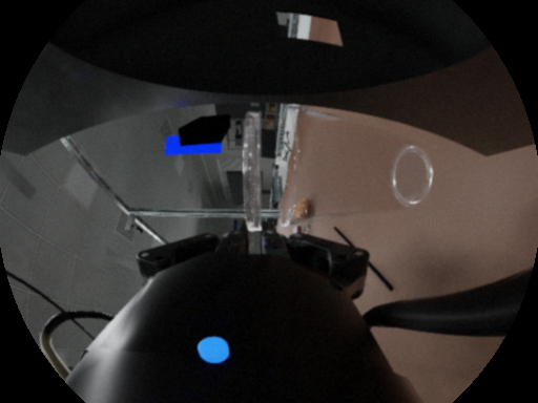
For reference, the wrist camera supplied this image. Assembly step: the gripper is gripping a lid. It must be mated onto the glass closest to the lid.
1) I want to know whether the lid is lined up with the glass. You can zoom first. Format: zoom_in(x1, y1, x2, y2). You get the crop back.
zoom_in(150, 10, 410, 270)
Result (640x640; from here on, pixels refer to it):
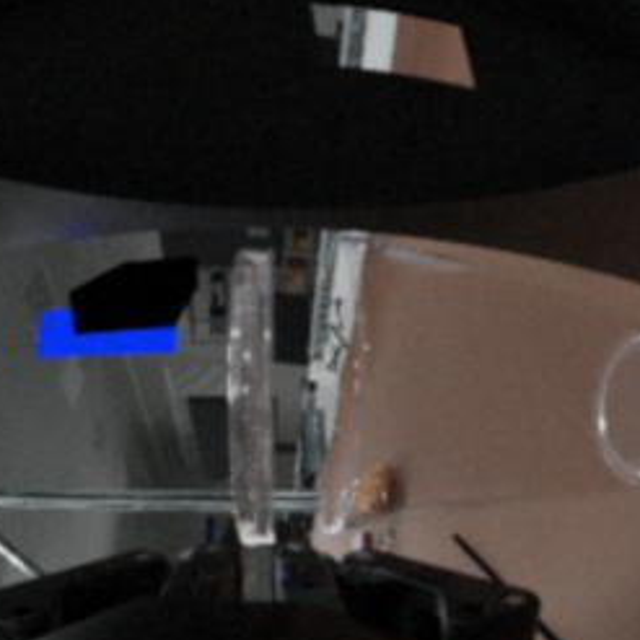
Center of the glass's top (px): [326, 382]
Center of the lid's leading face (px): [274, 395]
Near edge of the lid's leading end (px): [275, 399]
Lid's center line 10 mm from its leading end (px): [245, 396]
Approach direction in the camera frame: [1.00, 0.01, 0.06]
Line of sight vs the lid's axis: 90°
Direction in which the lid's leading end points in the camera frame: [1.00, -0.02, 0.04]
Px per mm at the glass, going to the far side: 0.4
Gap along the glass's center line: 16.4 mm
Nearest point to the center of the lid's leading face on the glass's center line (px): [275, 381]
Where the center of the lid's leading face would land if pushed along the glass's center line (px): [322, 396]
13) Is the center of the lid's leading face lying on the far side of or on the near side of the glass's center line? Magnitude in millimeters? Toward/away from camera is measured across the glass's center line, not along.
Unclear from this view: probably between 2.0 mm to the far side and 30.0 mm to the far side. A closer look or another angle would help.
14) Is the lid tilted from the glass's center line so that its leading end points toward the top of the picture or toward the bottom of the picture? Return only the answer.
Up
